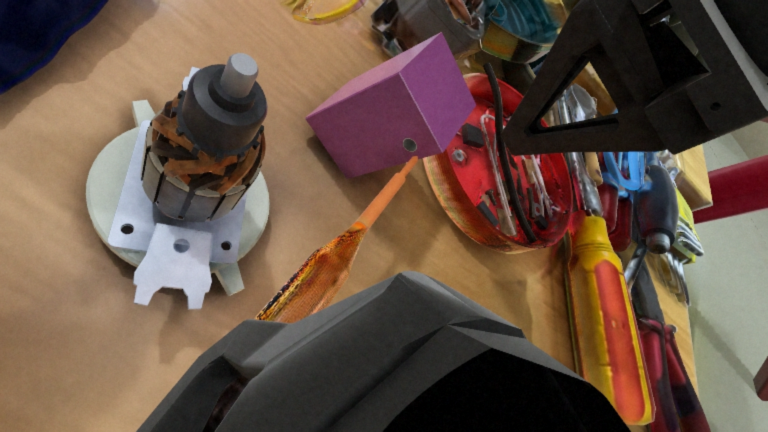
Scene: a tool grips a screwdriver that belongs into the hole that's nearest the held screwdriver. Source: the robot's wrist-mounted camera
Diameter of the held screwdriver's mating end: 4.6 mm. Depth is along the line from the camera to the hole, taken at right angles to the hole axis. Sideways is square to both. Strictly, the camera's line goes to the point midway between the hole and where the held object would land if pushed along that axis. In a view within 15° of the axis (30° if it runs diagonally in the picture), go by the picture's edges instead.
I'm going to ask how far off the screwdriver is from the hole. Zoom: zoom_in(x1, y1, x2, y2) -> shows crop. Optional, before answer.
zoom_in(360, 120, 460, 220)
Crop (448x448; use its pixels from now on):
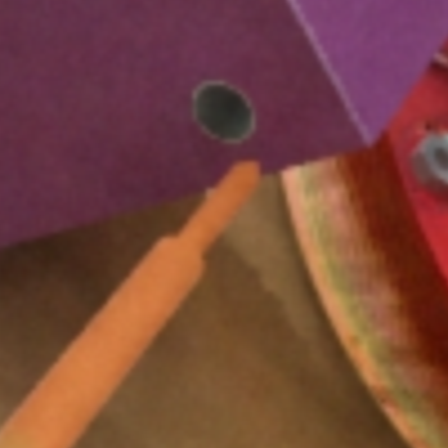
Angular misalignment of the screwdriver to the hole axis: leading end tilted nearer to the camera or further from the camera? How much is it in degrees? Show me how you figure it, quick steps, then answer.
If it were straight, the screwdriver would be seen about 43° from end-on
It's seen about 40° from end-on
Its back end leans 43 - 40 = 3° nearer to the camera, so its leading end points further from the camera
Answer: 3° further
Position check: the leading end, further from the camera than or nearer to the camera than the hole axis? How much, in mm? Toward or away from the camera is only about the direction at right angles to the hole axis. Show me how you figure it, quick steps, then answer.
Leading end at [255, 164], hole at [223, 112]
Gap along the axis ≈ 2.3 mm
Pushed straight in, it lands at [266, 149]
Its miss has a component of 1.7 px further from the camera
Scale that way ≈ 8.66 px/mm
Offset = 1.7 / 8.66 = 0.2 mm
Answer: 0.2 mm further
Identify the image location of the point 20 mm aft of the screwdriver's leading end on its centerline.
[150, 294]
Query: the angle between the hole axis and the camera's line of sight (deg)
43
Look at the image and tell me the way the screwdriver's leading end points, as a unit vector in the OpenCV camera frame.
[0.46, -0.61, 0.64]
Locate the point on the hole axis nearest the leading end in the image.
[211, 126]
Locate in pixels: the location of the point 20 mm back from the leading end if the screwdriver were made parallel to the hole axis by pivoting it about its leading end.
[148, 303]
